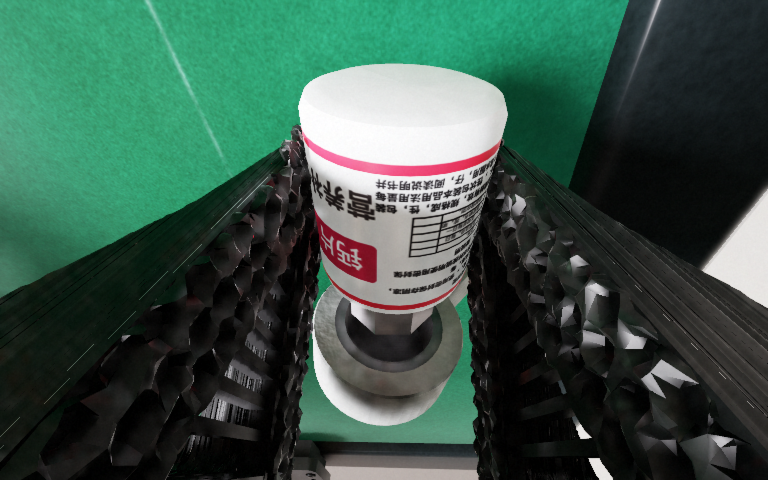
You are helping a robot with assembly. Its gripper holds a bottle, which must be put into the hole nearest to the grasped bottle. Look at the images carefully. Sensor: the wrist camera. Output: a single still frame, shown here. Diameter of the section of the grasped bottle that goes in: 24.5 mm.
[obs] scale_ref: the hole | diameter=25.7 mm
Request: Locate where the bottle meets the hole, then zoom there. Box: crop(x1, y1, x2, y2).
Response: crop(180, 0, 590, 410)
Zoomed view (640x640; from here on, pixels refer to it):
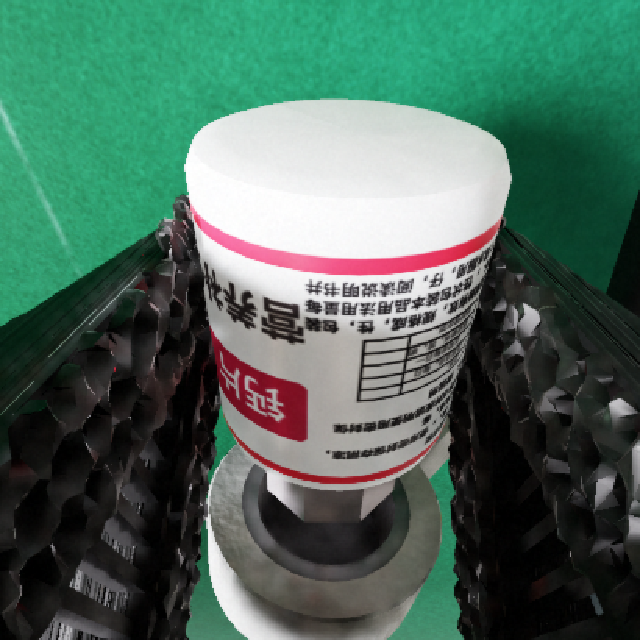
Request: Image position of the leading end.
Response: [330, 468]
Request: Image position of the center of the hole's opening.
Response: [327, 499]
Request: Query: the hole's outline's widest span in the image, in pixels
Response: 139 px
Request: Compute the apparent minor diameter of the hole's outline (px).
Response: 117 px
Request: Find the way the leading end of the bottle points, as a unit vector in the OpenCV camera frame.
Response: [-0.02, 0.75, 0.66]
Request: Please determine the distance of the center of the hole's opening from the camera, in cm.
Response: 9.5 cm
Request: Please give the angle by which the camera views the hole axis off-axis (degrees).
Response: 35°
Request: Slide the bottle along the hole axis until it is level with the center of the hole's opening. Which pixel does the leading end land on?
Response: [327, 479]
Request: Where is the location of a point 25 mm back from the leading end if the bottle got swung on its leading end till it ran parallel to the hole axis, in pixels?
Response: [352, 369]
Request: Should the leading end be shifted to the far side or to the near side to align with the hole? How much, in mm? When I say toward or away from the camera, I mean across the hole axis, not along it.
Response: Near side, 4.4 mm
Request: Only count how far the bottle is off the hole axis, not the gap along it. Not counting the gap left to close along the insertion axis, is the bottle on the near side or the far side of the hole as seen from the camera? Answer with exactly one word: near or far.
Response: far
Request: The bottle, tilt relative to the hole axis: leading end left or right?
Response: Right
